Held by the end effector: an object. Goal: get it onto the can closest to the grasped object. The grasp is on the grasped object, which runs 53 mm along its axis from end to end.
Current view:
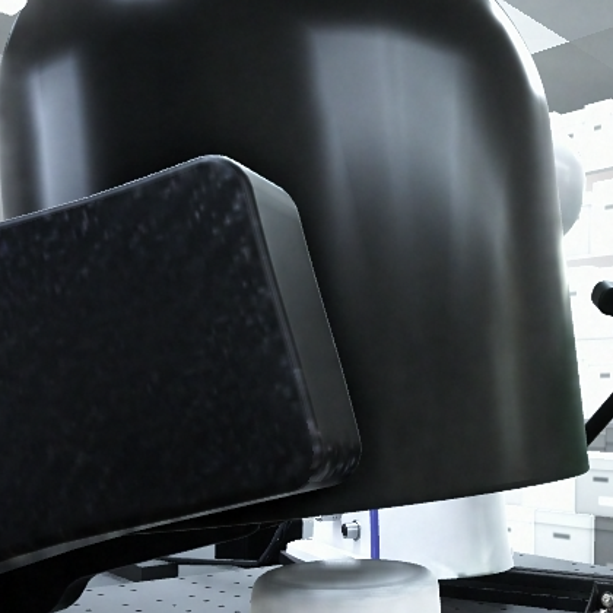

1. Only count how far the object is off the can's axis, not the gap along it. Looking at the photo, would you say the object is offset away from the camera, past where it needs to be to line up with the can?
Yes

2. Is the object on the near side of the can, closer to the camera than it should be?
No

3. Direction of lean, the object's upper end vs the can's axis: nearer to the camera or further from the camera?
further

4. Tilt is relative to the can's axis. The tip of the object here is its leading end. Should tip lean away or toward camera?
away

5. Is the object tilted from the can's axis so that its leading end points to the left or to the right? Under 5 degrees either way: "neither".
right

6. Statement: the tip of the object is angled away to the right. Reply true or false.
true

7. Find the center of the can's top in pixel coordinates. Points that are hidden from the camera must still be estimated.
(348, 571)

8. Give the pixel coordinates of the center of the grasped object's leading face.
(332, 496)

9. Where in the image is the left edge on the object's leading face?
(44, 528)

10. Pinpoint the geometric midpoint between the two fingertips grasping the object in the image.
(453, 352)

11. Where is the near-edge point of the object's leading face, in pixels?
(326, 516)

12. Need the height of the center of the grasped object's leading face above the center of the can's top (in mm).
6

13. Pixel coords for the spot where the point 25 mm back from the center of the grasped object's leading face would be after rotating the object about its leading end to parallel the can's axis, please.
(336, 250)

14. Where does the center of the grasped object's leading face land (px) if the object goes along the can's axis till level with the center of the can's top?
(331, 557)
